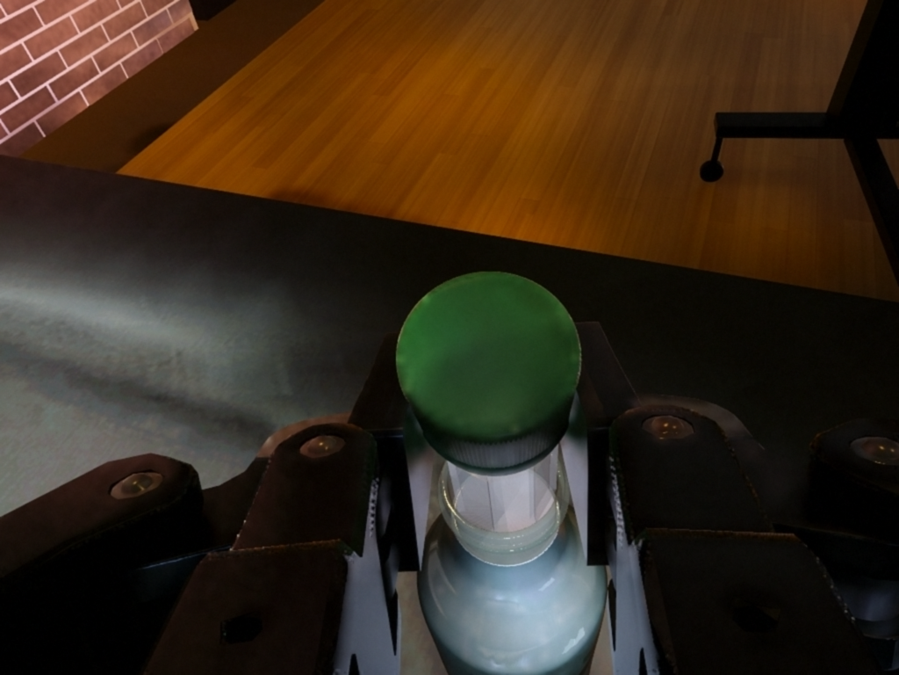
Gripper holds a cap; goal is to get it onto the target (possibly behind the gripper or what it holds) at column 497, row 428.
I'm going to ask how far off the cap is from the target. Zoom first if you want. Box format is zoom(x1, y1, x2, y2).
zoom(330, 230, 630, 530)
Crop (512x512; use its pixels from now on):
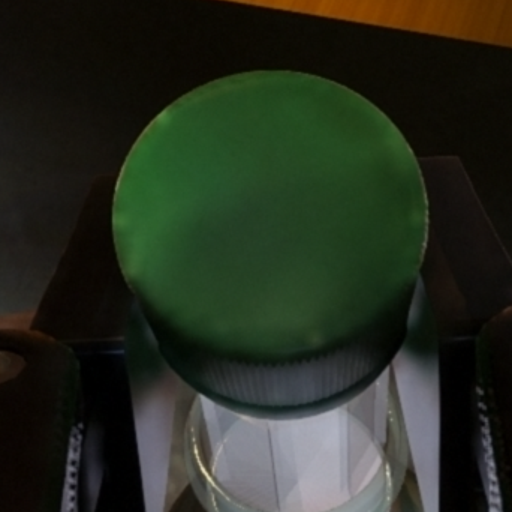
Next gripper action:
Tilt the cap's back end 17° further from the camera, pivoting on its leading end. Move the cap 2 mm nearer to the camera. Then guide it straight on.
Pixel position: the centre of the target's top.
(284, 339)
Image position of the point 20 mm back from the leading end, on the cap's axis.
(269, 216)
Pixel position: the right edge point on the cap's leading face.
(408, 282)
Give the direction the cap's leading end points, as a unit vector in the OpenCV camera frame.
[0.10, 0.40, 0.91]
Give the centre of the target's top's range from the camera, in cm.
10.8 cm
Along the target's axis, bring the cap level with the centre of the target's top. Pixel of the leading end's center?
(281, 324)
